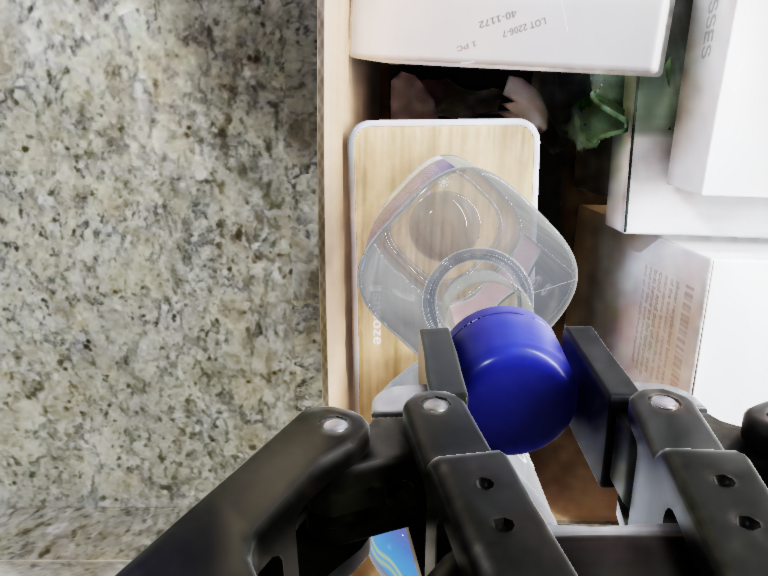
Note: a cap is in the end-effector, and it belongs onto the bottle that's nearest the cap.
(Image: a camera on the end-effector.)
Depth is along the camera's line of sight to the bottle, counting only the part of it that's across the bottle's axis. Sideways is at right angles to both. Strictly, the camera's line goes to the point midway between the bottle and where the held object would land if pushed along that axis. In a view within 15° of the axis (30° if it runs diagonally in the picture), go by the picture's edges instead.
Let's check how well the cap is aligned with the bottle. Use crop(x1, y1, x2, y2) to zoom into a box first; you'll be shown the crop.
crop(400, 240, 660, 500)
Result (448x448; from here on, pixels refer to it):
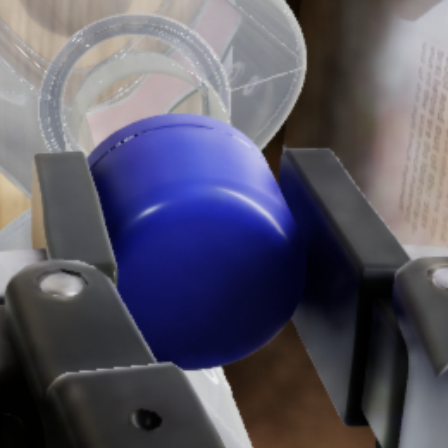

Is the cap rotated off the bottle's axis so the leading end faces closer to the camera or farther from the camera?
closer

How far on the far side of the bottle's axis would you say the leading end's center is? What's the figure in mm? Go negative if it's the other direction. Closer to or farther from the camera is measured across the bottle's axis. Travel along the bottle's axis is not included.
8

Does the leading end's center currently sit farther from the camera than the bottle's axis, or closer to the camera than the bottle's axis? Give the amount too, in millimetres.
farther, 8 mm
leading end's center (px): [171, 204]
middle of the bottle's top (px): [149, 142]
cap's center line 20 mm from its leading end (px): [196, 280]
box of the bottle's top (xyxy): [66, 61, 233, 220]
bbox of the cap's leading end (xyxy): [68, 112, 273, 290]
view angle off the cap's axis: 32°
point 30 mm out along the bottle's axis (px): [179, 208]
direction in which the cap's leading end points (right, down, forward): [-0.01, -0.41, 0.91]
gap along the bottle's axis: 6 mm
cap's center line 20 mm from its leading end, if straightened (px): [192, 254]
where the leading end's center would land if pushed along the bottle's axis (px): [165, 192]
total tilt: 11°
